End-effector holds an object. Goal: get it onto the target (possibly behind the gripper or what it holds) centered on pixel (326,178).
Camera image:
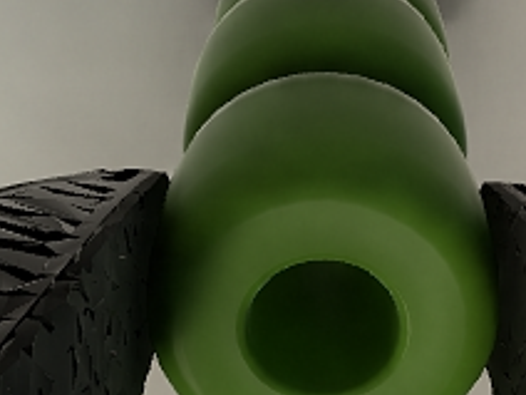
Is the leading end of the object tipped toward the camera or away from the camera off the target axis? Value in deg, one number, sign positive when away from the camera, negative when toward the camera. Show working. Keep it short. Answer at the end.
If it were straight, the object would be seen about 35° from end-on
It's seen about 30° from end-on
Its back end leans 35 - 30 = 5° toward the camera, so its leading end points away from the camera
So: 5

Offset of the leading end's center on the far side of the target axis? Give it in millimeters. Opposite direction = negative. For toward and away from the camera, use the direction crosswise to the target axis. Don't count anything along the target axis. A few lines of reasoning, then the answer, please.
Leading end at (323, 199), target at (326, 178)
Gap along the axis ≈ 2.6 mm
Pushed straight on, it lands at (322, 183)
Its miss has a component of 5.1 px away from the camera
Scale that way ≈ 8.99 px/mm
Offset = 5.1 / 8.99 = 0.6 mm
So: 0.6

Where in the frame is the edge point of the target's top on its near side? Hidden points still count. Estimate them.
(321, 54)

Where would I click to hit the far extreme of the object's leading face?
(328, 323)

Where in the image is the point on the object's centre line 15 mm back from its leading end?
(323, 297)

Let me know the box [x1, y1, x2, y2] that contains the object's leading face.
[179, 66, 466, 322]

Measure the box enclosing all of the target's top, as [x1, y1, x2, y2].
[190, 57, 463, 288]

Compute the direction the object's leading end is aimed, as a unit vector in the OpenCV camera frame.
[-0.01, -0.30, 0.95]

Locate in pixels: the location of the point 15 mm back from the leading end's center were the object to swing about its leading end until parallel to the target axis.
(327, 311)

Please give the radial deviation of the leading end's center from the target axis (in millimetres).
0.7 mm
